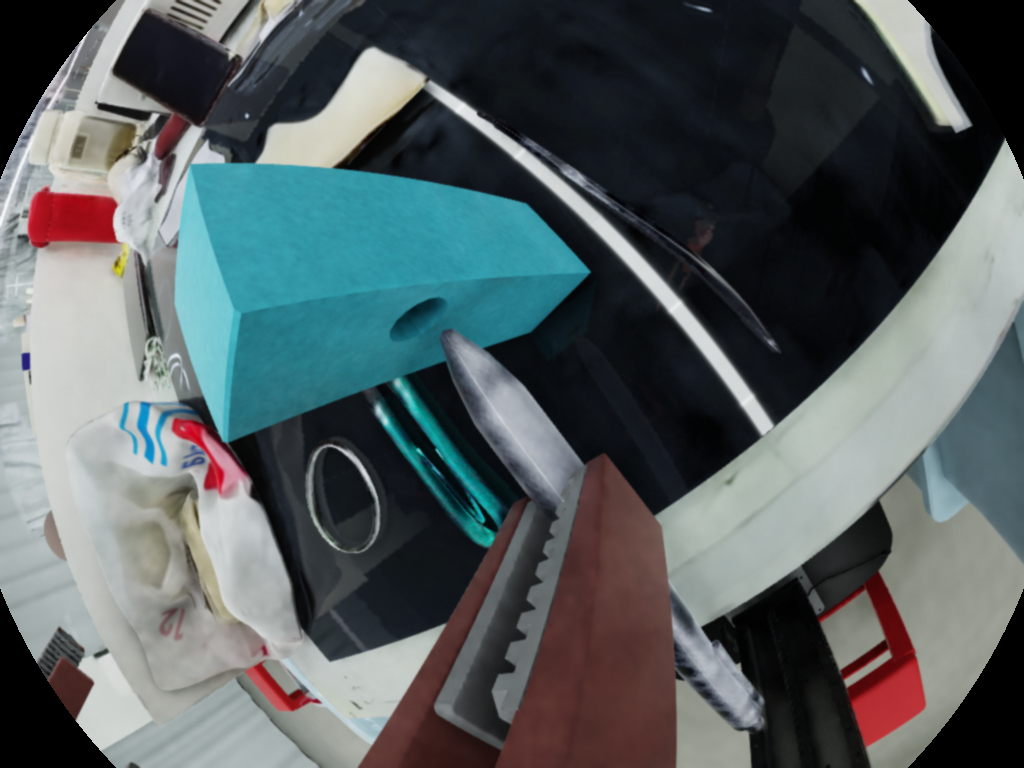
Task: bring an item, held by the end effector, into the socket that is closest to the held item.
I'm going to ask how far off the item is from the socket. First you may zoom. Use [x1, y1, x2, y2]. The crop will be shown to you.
[360, 280, 590, 510]
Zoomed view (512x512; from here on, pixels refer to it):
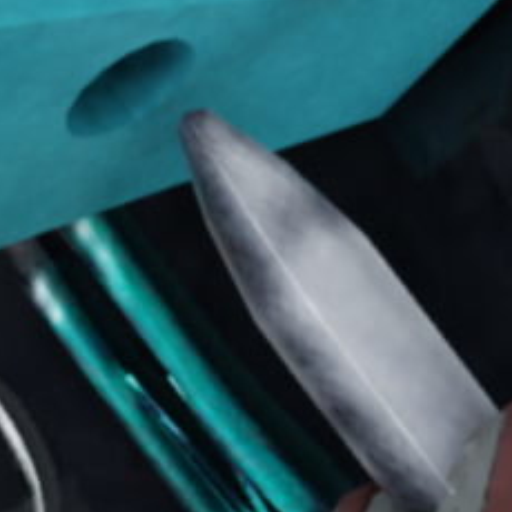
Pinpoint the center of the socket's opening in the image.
(132, 89)
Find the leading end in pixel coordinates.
(184, 110)
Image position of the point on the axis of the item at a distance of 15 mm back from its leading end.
(301, 265)
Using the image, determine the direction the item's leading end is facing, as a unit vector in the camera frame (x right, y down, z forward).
[-0.61, -0.80, 0.00]
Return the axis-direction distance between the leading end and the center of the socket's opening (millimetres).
1.7
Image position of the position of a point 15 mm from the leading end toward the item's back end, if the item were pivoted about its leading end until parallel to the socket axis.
(300, 263)
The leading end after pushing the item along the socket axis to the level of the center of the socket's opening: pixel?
(172, 94)
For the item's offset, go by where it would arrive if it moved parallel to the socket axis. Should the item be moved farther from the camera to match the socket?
No
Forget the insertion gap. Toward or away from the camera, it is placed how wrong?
Too far away from the camera
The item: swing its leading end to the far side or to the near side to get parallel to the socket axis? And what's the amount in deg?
7.4° to the far side
